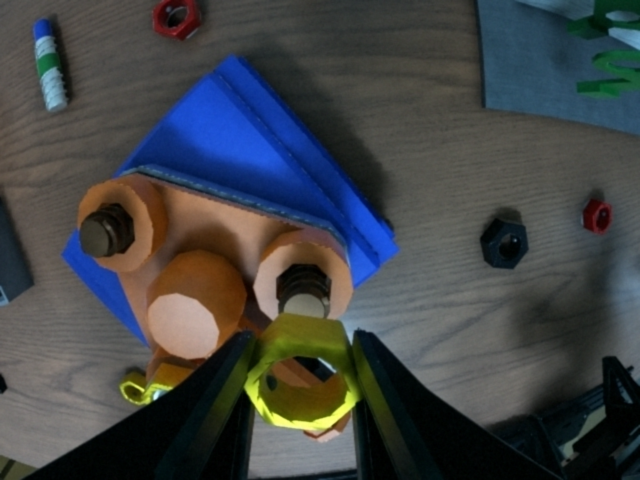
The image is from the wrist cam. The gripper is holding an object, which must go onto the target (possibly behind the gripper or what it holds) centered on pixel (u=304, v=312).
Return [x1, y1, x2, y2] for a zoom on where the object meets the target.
[220, 270, 380, 430]
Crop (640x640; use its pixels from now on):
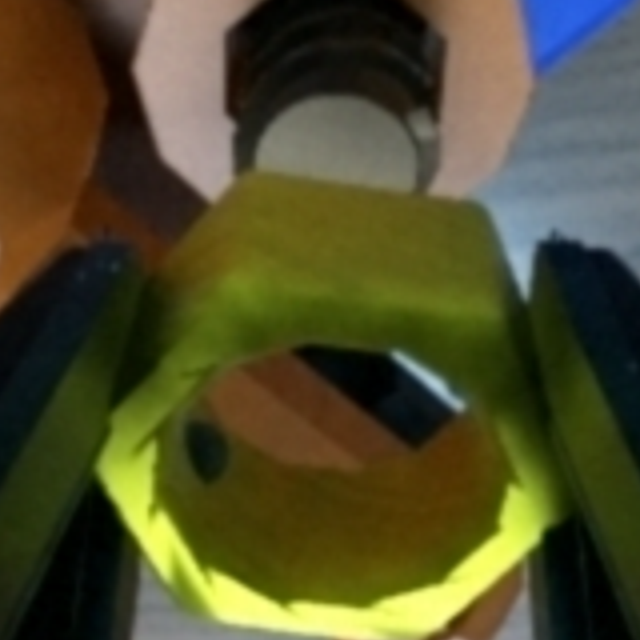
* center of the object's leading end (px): (335, 353)
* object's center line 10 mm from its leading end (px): (332, 431)
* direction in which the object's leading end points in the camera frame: [-0.03, -0.23, 0.97]
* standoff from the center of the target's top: 28.1 mm
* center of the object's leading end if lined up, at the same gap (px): (337, 352)
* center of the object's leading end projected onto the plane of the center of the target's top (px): (334, 169)
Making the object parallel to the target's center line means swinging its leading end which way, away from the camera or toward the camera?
toward
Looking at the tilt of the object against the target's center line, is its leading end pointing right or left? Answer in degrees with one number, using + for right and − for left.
1.2
